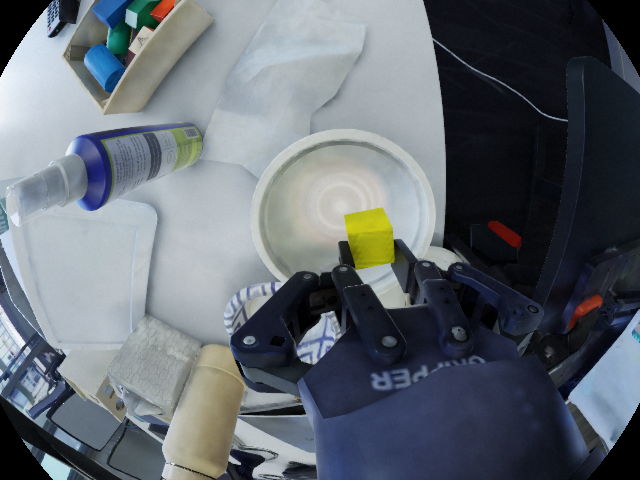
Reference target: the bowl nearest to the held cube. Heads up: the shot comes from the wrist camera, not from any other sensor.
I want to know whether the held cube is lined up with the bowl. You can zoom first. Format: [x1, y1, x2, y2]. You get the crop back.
[240, 10, 570, 340]
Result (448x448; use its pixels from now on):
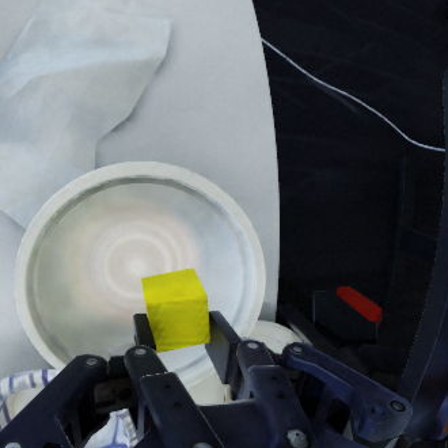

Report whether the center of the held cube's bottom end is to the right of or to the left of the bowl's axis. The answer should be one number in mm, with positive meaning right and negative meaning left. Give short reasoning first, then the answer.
Leading end at (171, 295), bowl at (143, 295)
Gap along the axis ≈ 13.3 mm
Pushed straight in, it lands at (167, 286)
Its miss has a component of 25.4 px right
Scale that way ≈ 1.69 px/mm
Offset = 25.4 / 1.69 = 15.0 mm
So: 15.0

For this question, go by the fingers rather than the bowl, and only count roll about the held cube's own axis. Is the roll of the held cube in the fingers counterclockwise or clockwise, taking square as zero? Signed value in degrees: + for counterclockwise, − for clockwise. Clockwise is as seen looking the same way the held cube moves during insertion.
11

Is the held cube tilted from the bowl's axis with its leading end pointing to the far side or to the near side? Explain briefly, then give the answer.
Leading end at (171, 295)
20 mm back along its center line: (177, 315)
If it were straight, that would be at (177, 311)
The difference has a component of 4.1 px to the far side
At about 1.76 px/mm, that's 4.1 / 1.76 = 2.3 mm
Its back end leans asin(2.3 / 20) = 7° that way, so its leading end points to the near side
So: Near side

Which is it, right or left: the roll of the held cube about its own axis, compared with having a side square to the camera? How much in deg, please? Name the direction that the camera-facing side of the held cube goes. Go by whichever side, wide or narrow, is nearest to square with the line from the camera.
7 deg right

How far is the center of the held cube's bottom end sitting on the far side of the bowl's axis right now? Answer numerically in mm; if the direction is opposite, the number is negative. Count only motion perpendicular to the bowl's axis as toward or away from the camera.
-1.3

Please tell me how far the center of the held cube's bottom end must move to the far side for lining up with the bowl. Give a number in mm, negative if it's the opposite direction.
1.3

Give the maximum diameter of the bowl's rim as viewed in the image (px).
227

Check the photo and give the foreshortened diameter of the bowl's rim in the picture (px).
210

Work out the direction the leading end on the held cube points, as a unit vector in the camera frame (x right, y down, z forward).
[0.00, -0.55, 0.84]

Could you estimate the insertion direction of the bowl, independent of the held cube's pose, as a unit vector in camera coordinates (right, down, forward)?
[0.01, -0.44, 0.90]
